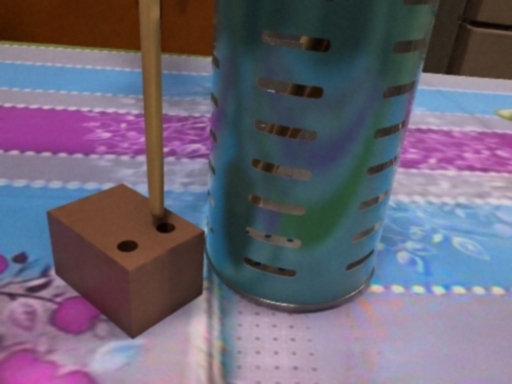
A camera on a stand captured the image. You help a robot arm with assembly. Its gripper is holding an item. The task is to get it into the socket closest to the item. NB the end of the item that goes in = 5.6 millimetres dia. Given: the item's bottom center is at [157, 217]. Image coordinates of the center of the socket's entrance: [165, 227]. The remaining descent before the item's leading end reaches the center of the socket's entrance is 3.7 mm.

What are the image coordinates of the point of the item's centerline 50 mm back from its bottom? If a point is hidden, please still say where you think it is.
[151, 68]
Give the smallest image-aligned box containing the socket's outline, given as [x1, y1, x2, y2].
[155, 222, 175, 233]
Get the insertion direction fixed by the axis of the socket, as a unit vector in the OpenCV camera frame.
[-0.08, 0.87, 0.48]
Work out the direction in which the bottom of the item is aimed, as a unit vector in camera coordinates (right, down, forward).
[-0.02, 0.96, 0.27]
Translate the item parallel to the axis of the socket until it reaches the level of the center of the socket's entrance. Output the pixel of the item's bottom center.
[157, 226]
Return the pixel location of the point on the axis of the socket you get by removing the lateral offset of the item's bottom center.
[165, 218]
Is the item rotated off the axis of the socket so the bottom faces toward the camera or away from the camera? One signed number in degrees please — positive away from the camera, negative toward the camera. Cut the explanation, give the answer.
-13
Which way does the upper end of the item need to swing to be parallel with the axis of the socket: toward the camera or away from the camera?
Toward
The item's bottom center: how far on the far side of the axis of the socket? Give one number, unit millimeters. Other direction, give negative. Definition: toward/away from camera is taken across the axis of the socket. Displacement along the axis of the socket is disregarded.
0.9
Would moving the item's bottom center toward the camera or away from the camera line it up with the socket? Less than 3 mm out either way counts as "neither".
neither
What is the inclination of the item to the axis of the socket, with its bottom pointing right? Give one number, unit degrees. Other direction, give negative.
1
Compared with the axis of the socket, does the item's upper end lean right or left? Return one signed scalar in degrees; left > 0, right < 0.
1
